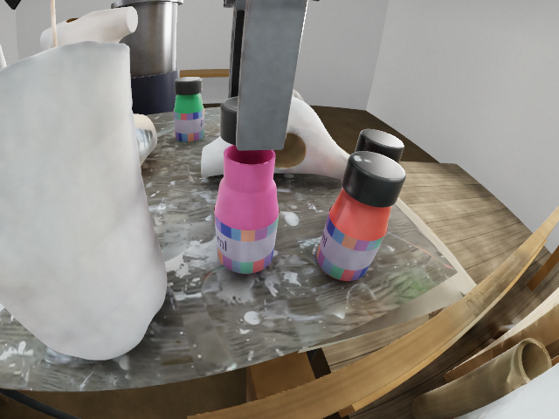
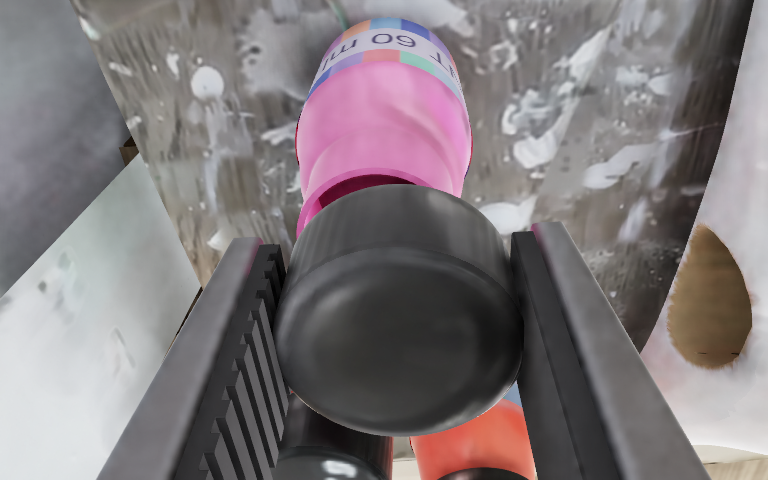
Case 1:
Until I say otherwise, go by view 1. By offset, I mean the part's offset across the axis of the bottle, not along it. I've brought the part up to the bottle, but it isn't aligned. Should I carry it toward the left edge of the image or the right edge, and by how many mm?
The left edge, 1.2 mm
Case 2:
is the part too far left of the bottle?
no
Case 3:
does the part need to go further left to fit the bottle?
yes
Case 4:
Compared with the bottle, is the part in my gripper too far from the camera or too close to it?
It's too far from the camera.
